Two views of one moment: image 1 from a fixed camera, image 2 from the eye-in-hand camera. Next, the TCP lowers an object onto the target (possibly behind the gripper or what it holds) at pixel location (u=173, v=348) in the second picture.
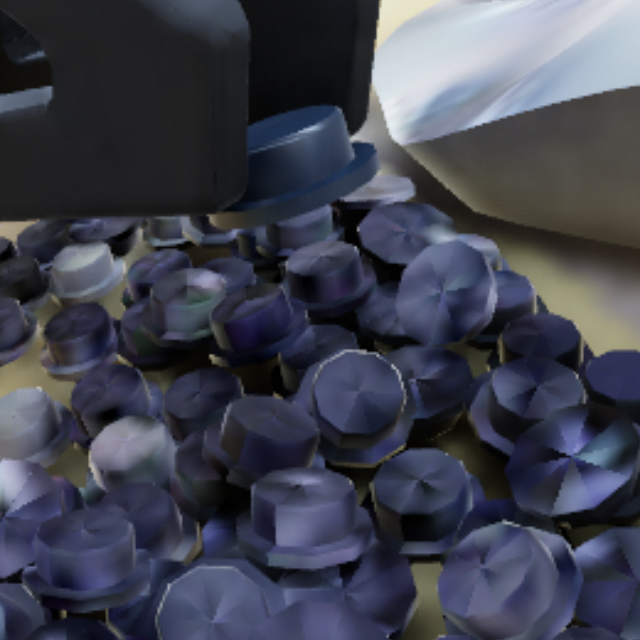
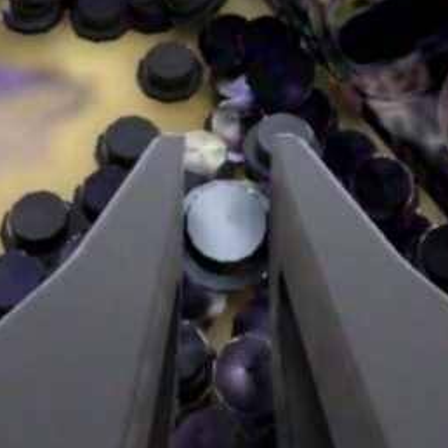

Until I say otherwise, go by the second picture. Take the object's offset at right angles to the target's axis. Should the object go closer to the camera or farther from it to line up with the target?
Farther

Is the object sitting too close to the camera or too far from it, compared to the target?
Too close

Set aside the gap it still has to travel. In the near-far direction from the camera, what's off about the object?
It's too near the camera.

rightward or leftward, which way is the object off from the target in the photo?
rightward

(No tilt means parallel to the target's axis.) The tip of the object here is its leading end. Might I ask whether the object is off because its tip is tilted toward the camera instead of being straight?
No
